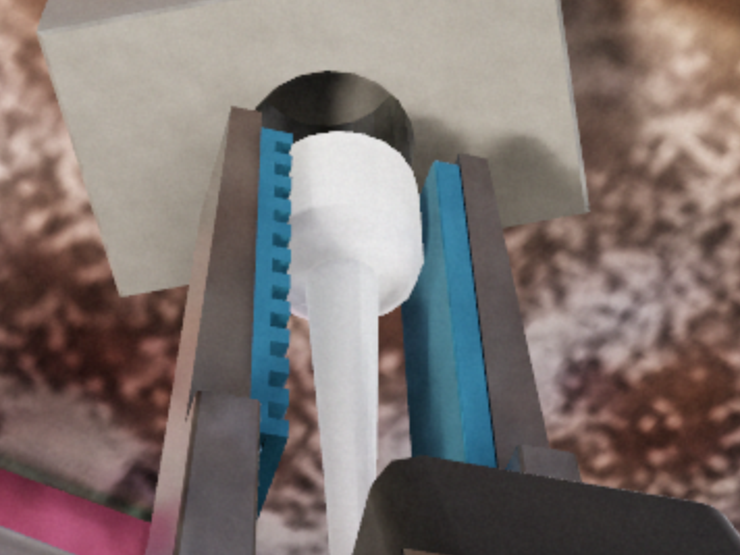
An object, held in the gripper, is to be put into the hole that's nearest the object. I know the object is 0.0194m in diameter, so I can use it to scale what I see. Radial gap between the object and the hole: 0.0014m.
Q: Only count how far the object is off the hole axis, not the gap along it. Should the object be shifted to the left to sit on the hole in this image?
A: Yes

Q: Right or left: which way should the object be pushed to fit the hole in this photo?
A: It should be pushed to the left.

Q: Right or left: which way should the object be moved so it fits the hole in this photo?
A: left

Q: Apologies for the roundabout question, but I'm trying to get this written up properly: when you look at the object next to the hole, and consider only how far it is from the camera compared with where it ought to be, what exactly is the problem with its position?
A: It's too close to the camera

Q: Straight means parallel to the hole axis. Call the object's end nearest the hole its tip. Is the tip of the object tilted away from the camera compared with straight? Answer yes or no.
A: no

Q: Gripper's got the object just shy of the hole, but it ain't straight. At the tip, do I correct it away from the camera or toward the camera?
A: Away
